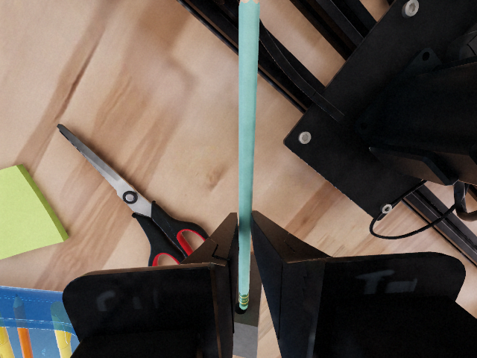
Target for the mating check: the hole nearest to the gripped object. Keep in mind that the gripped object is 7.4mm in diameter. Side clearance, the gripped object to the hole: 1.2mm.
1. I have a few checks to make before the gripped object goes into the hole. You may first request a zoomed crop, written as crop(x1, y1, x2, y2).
crop(200, 250, 300, 350)
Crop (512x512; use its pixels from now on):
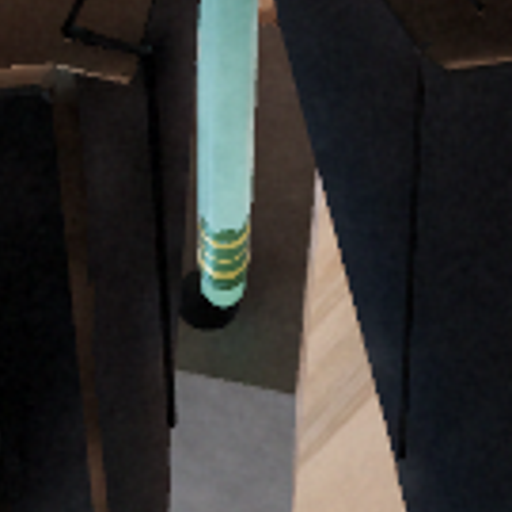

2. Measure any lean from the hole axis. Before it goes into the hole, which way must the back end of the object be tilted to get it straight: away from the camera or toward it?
The back end must be tilted 8.7° away from the camera.

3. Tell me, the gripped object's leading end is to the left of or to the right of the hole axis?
right

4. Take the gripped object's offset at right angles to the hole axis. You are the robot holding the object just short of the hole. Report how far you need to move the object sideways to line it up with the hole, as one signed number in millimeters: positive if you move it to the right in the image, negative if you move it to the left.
-2.3 mm
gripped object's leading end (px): [223, 287]
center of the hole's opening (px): [207, 298]
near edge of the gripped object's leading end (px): [223, 310]
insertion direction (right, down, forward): [0.00, 0.95, 0.30]
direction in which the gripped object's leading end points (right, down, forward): [0.00, 0.90, 0.44]
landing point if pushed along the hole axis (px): [222, 300]
